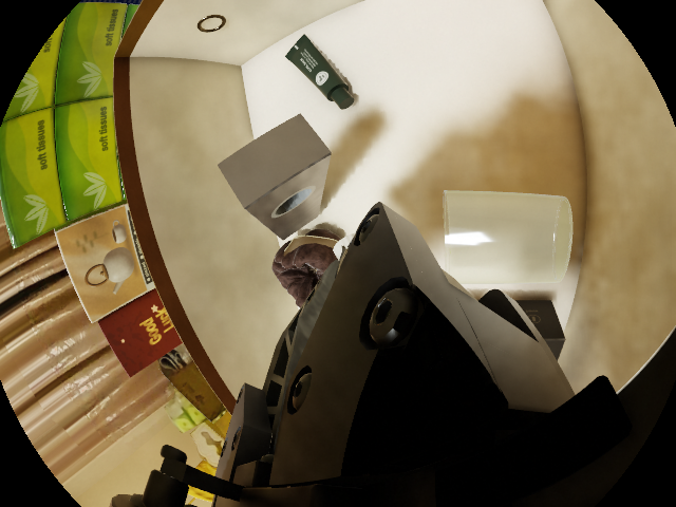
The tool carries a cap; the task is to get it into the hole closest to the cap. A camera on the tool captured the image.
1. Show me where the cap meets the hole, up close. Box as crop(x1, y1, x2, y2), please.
crop(220, 160, 360, 300)
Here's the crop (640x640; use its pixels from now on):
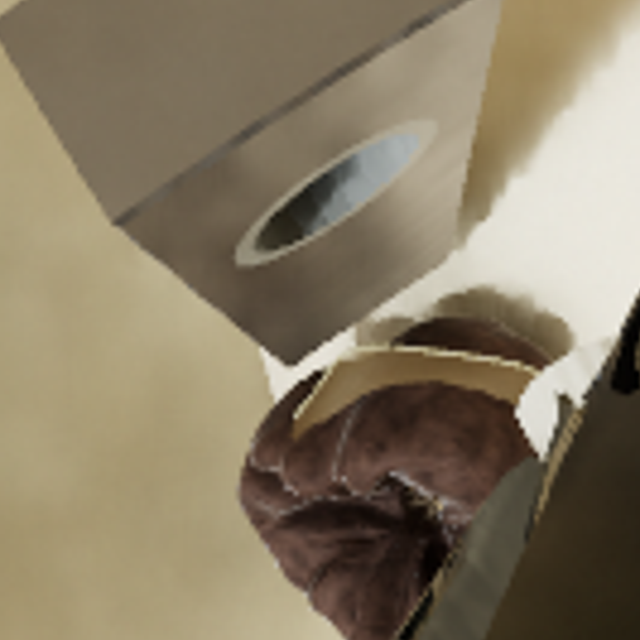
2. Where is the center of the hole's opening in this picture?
(336, 194)
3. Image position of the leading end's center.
(591, 381)
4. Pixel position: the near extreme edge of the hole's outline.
(318, 176)
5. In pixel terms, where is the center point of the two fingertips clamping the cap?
(592, 406)
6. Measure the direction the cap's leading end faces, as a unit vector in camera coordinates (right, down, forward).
[-0.41, -0.82, 0.39]
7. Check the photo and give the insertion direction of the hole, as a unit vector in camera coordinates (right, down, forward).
[-0.57, -0.82, -0.04]
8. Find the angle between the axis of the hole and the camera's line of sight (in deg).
77
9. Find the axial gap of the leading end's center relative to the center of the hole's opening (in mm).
27.9
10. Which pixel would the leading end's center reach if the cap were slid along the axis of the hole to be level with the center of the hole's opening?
(422, 140)
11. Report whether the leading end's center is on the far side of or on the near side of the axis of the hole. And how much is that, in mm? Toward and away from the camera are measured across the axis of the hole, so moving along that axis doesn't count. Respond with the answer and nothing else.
2.0 mm to the far side
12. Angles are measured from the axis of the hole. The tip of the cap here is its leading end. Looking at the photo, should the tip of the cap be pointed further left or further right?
It should be pointed further left.
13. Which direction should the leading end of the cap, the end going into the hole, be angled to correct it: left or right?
left
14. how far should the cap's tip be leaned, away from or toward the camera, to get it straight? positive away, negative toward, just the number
-25°
